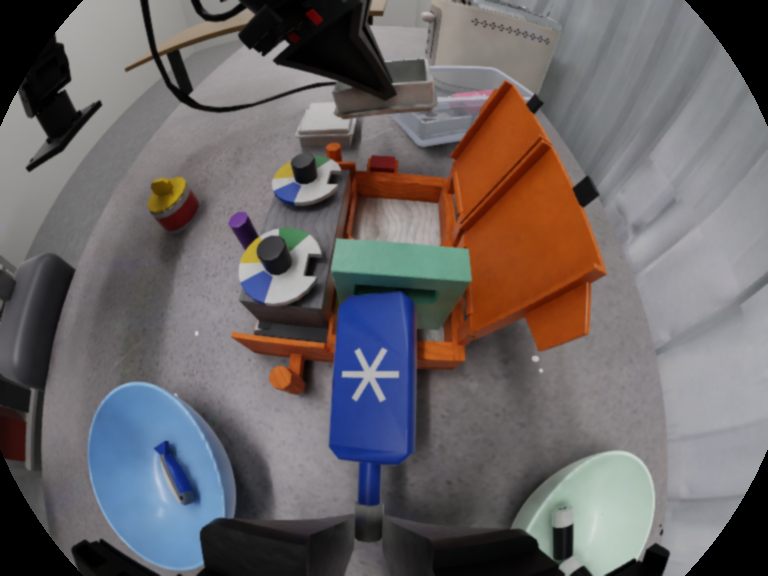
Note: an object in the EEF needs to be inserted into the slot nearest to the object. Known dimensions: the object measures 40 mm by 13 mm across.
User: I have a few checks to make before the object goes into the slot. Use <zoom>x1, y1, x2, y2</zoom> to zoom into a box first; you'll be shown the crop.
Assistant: <zoom>190, 190, 570, 570</zoom>
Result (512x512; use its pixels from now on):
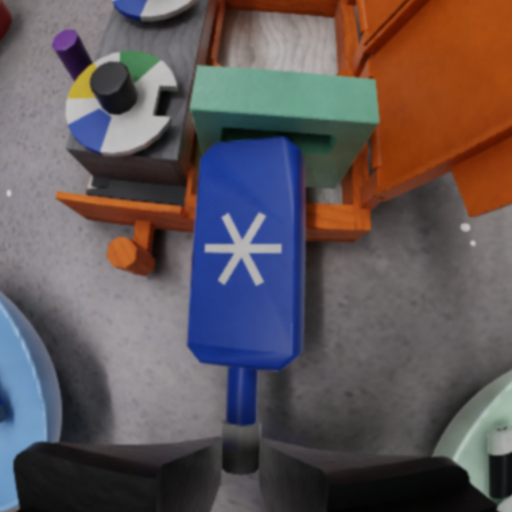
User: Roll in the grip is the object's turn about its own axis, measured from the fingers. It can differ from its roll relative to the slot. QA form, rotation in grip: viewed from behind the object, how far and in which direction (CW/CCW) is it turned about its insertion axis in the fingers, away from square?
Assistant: 19° CCW
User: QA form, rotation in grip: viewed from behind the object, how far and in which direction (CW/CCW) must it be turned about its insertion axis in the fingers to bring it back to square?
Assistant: 19° CW
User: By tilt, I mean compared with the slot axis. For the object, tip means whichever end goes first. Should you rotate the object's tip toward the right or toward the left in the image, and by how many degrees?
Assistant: Toward the right, 2°
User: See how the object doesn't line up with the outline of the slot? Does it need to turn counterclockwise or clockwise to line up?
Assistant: clockwise
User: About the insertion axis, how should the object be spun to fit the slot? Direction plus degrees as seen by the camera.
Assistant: CW 19°
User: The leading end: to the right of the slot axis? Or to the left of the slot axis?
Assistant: left
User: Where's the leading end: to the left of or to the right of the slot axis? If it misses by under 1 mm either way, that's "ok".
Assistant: left
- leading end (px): (252, 143)
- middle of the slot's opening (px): (276, 141)
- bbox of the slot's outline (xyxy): [217, 126, 338, 154]
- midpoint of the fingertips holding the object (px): (241, 444)
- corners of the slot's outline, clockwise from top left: (217, 126), (338, 135), (329, 154), (220, 147)
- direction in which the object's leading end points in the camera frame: [0.03, -0.91, 0.42]
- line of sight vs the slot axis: 65 degrees
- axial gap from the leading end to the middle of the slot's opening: 1.3 mm
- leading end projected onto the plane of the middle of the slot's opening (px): (252, 140)
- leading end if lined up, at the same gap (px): (276, 144)
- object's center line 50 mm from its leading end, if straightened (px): (242, 272)
